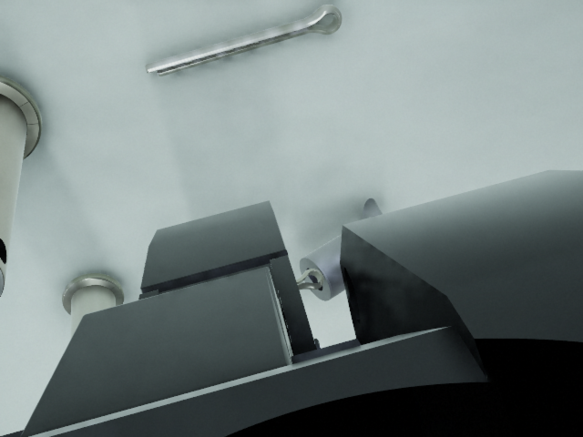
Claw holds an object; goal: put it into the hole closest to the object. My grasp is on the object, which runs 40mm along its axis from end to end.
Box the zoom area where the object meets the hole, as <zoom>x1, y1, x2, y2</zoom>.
<zoom>260, 220, 360, 320</zoom>
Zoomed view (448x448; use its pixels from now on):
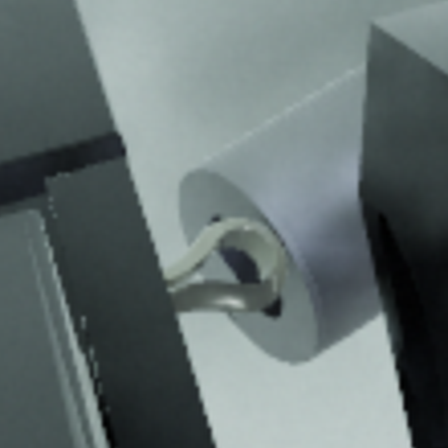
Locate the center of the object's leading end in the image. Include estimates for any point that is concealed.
[281, 250]
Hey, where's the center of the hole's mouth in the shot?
[245, 267]
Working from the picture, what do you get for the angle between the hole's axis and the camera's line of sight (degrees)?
66°
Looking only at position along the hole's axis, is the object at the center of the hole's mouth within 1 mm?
Yes
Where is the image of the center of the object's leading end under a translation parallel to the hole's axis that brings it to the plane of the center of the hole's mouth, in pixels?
[282, 249]
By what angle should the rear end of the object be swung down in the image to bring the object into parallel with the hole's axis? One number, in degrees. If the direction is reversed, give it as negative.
+10
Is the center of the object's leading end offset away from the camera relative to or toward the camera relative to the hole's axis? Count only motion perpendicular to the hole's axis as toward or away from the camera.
Toward
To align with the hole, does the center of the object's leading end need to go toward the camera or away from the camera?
Away
